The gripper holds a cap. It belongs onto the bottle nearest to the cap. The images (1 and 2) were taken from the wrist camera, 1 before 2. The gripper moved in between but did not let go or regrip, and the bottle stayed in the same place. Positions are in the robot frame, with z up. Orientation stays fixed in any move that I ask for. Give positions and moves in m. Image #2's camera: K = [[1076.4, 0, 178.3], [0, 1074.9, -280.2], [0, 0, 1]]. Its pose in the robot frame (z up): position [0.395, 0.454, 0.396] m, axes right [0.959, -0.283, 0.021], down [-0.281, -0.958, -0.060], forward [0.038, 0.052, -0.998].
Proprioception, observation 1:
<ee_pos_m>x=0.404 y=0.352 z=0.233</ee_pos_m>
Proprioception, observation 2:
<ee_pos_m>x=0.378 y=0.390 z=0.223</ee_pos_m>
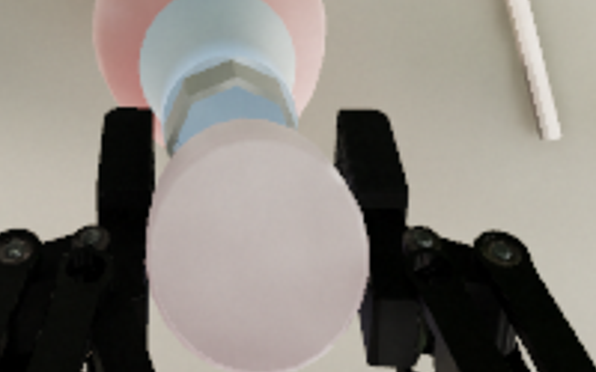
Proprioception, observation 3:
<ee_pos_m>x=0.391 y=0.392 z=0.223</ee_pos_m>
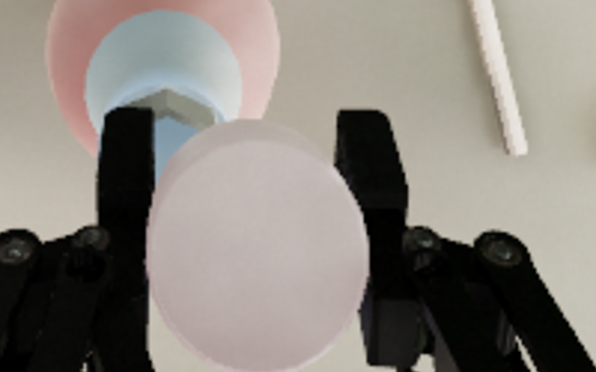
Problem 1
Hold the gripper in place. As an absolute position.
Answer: x=0.391 y=0.392 z=0.223
